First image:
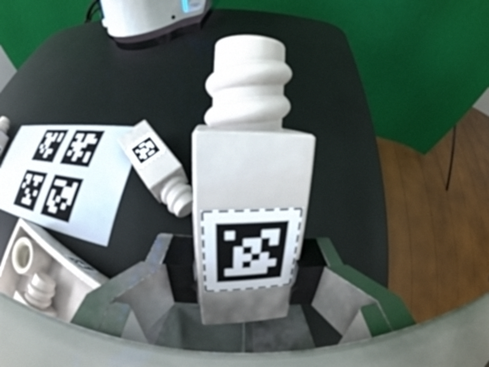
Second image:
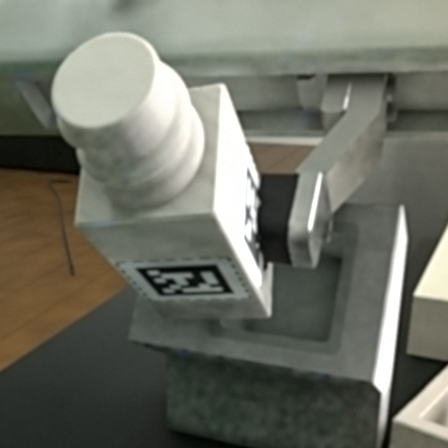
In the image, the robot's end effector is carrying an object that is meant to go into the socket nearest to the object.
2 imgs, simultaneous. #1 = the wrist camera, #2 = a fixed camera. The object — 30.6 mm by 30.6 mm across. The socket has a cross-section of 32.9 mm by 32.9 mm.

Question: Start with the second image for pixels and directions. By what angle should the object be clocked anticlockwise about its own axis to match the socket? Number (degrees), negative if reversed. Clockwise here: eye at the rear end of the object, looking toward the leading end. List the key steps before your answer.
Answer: Across its leading end, its midline runs from (167, 271) to (272, 266)
Matched to the socket, that would run from (168, 262) to (271, 275)
So it's rolled about 10° anticlockwise
=> -10
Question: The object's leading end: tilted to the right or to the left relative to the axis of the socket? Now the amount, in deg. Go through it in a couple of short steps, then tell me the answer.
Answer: Leading end at (218, 268)
50 mm back along its center line: (166, 183)
If it were straight, that would be at (155, 216)
The difference has a component of 10.2 px to the right
At about 4.35 px/mm, that's 10.2 / 4.35 = 2.3 mm
Its rear end leans asin(2.3 / 50) = 3° that way, so its leading end points to the left
=> left, 3 degrees
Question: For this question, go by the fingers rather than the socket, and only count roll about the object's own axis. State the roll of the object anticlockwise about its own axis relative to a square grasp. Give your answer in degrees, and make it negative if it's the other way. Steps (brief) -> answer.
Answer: Across its leading end, its midline runs from (167, 271) to (272, 266)
Square in the fingers, that would run from (168, 264) to (271, 273)
So it's rolled about 8° anticlockwise
=> 8
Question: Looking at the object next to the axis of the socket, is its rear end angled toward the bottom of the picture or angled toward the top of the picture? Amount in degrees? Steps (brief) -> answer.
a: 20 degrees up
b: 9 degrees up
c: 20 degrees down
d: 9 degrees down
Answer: Leading end at (218, 268)
50 mm back along its center line: (166, 183)
If it were straight, that would be at (155, 216)
The difference has a component of 32.2 px toward the top of the picture
At about 4.35 px/mm, that's 32.2 / 4.35 = 7.4 mm
Its rear end leans asin(7.4 / 50) = 9° that way, so its leading end points toward the bottom of the picture
=> b
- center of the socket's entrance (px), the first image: (206, 333)
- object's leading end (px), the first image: (239, 294)
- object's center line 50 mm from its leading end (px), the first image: (245, 169)
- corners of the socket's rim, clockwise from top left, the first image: (177, 307), (244, 312), (244, 364), (158, 354)
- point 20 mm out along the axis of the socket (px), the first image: (205, 297)
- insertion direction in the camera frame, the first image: [-0.06, 0.99, 0.13]
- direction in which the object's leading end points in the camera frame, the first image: [-0.04, 0.96, 0.28]
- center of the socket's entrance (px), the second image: (281, 281)
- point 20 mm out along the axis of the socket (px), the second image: (267, 265)
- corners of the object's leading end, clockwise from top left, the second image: (171, 224), (273, 216), (270, 318), (163, 320)
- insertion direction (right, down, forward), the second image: [0.41, 0.19, 0.89]
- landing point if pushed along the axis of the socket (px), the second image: (236, 284)
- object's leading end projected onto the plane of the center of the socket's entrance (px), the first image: (237, 331)
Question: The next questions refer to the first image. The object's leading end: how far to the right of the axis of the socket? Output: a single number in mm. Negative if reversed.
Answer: 13.5
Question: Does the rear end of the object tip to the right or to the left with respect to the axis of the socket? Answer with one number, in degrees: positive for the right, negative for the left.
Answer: -1
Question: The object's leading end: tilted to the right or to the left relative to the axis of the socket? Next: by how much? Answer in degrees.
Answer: right, 1 degree
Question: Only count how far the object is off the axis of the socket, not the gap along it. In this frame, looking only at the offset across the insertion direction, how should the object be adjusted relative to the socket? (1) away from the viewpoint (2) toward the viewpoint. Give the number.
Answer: 2
